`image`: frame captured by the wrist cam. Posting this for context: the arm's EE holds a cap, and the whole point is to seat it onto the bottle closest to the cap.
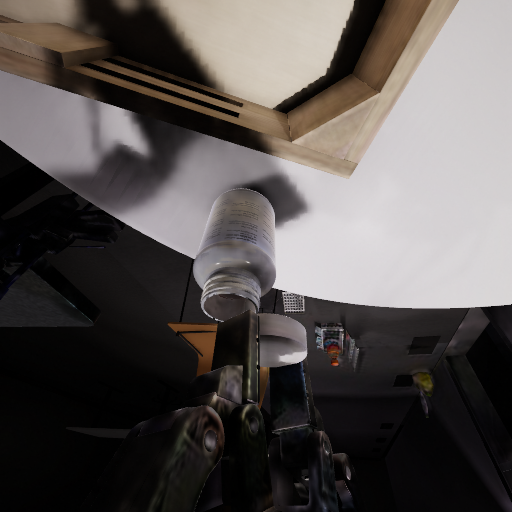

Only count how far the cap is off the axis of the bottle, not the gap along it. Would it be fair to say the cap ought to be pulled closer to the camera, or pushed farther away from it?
pushed
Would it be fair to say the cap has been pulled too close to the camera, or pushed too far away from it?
pulled
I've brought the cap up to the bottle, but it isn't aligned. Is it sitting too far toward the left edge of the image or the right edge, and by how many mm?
The right edge, 22 mm
